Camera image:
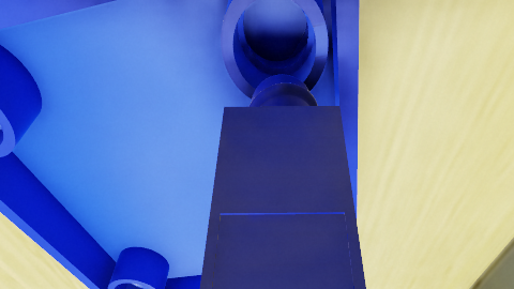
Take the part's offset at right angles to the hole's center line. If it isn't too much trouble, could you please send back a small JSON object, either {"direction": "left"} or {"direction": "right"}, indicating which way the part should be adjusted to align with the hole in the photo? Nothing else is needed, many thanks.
{"direction": "left"}
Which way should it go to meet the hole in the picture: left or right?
Left
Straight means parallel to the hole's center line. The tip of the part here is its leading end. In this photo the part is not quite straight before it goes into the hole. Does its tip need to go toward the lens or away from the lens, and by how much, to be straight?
Away from the lens, 4°
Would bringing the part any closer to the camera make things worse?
No
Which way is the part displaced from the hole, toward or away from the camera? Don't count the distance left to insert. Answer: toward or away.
away
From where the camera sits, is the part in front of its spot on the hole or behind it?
behind
